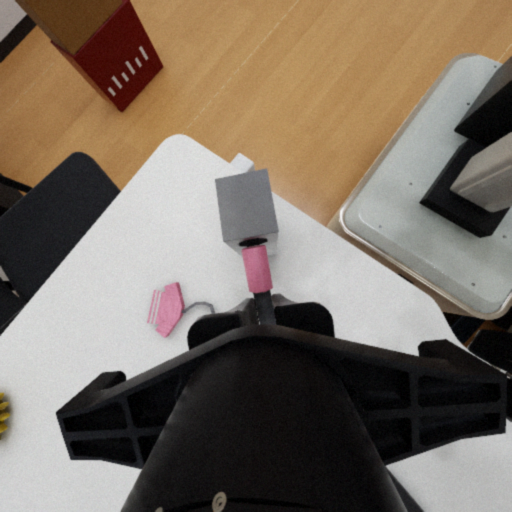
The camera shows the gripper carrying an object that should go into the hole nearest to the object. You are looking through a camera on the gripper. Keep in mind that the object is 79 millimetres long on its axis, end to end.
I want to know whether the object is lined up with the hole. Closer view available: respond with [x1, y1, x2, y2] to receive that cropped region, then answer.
[170, 210, 310, 350]
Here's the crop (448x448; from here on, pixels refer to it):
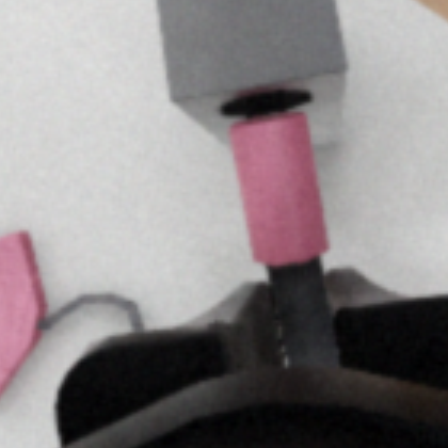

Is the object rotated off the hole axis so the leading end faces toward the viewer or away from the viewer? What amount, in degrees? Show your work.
If it were straight, the object would be seen about 78° from end-on
It's seen about 94° from end-on
Its back end leans 94 - 78 = 16° away from the viewer, so its leading end points toward the viewer
=> 16 degrees toward

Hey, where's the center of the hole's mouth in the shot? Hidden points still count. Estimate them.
(265, 104)

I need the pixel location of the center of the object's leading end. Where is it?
(267, 117)

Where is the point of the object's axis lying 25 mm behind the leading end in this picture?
(285, 215)

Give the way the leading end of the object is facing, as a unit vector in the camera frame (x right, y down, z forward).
[-0.18, -0.98, -0.12]

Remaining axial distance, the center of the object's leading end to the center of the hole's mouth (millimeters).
4.5 mm

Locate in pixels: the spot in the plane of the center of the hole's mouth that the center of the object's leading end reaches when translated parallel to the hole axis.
(264, 99)

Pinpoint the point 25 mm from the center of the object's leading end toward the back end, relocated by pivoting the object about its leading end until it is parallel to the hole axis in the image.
(283, 219)

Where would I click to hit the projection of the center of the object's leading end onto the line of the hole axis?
(267, 121)
